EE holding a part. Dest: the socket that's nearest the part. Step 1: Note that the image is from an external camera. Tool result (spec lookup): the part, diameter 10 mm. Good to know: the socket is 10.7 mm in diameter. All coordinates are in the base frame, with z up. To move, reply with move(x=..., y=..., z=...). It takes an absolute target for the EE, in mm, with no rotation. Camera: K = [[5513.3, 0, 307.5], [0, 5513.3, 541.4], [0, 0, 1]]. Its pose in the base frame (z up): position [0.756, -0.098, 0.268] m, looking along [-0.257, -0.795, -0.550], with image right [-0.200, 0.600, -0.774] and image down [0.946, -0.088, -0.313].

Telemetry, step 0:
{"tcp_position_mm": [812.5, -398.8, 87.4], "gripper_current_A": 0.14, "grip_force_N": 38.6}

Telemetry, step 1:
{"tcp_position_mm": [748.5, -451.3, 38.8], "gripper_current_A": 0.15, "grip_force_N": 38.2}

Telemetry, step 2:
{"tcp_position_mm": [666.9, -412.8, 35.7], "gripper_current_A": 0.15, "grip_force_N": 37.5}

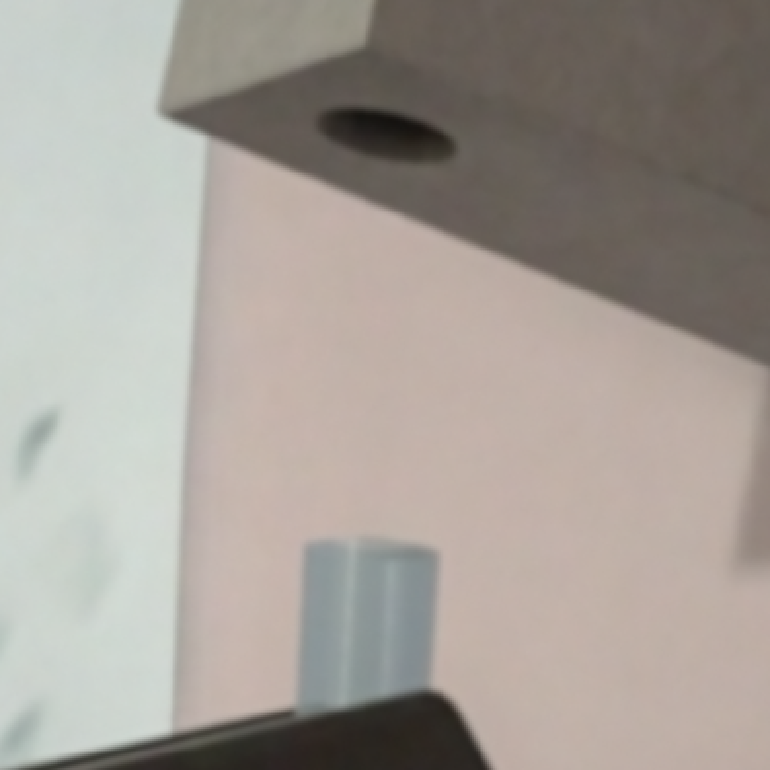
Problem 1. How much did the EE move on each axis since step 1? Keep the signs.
[-81.6, 38.5, -3.1]
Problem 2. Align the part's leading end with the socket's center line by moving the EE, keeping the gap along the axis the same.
move(x=666.9, y=-408.4, z=45.0)
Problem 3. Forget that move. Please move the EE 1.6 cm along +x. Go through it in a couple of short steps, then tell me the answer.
Now at [666.9, -412.8, 35.7]
Move by [16.0, 0.0, 0.0]
x: 666.9 + 16.0 = 682.9
y: -412.8 + 0.0 = -412.8
z: 35.7 + 0.0 = 35.7
=> move(x=682.9, y=-412.8, z=35.7)
